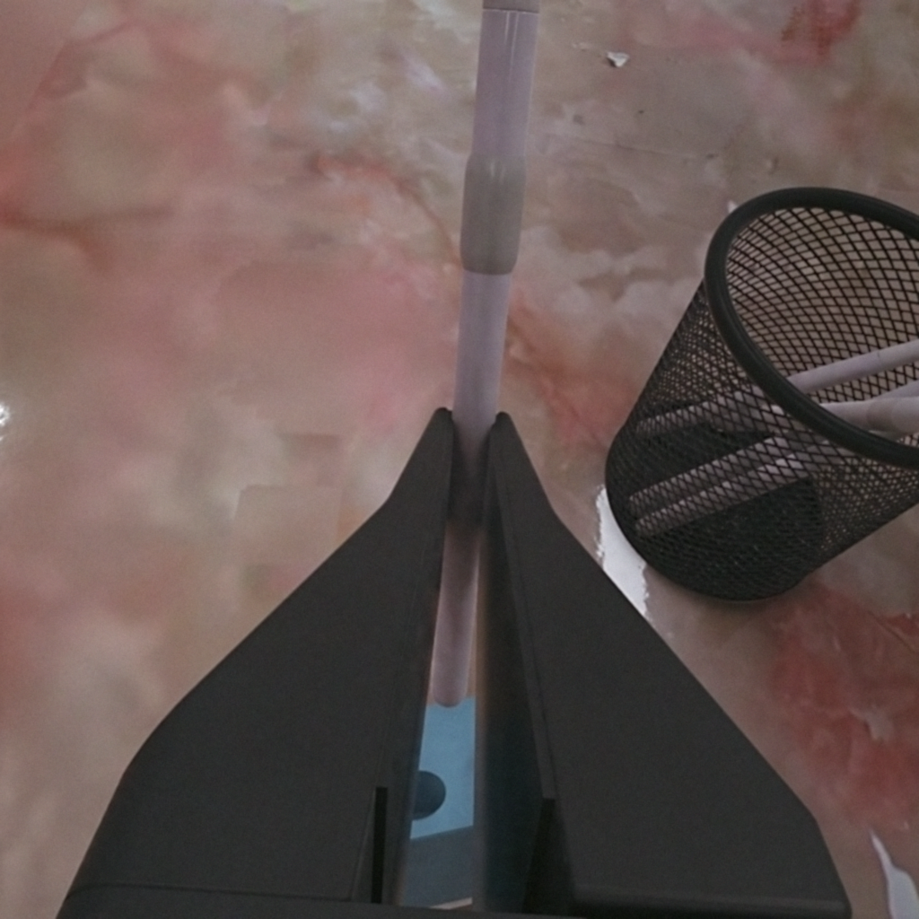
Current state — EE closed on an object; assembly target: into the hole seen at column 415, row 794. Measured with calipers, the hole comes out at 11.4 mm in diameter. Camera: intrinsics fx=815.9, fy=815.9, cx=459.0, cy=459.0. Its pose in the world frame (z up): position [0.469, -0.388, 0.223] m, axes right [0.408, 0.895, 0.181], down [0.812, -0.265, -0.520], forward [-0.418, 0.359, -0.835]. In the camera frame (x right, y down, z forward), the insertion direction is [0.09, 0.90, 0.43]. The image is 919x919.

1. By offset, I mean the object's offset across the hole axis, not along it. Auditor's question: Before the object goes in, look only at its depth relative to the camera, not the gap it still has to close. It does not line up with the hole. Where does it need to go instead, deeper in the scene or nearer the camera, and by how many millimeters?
Nearer the camera, 3.1 mm
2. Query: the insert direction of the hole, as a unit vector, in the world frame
[0.59, 0.00, -0.81]
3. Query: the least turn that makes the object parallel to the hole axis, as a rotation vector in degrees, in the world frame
[7, -5, 5]
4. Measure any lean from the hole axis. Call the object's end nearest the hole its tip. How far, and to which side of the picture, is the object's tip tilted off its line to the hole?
10° to the left
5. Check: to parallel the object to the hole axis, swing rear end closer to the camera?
no
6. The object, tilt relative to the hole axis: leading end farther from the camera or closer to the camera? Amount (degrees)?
farther, 2 degrees
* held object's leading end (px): (447,702)
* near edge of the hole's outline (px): (418,819)
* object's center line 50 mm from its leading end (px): (470,454)
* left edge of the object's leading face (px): (432,703)
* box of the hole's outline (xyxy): [384, 770, 446, 820]
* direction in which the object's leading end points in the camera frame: [-0.08, 0.89, 0.44]
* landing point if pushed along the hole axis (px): (456,773)
